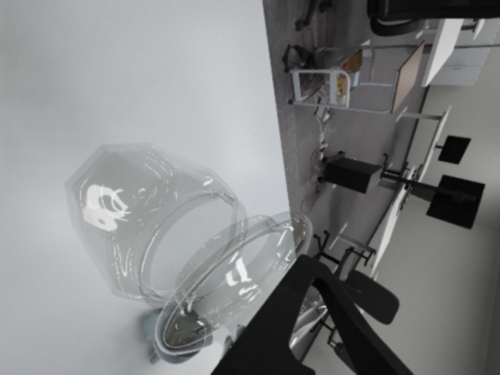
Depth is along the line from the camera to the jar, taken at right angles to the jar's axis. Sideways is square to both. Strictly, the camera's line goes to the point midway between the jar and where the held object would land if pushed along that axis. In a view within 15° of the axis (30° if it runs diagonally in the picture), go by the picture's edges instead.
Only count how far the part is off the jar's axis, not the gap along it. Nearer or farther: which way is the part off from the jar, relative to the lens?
Nearer
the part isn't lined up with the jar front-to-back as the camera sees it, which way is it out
forward, toward the camera
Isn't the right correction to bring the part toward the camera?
No
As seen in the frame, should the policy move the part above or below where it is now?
Below
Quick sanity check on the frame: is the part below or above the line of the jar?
Above
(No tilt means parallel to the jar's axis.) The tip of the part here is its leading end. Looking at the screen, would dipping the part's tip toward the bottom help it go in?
Yes
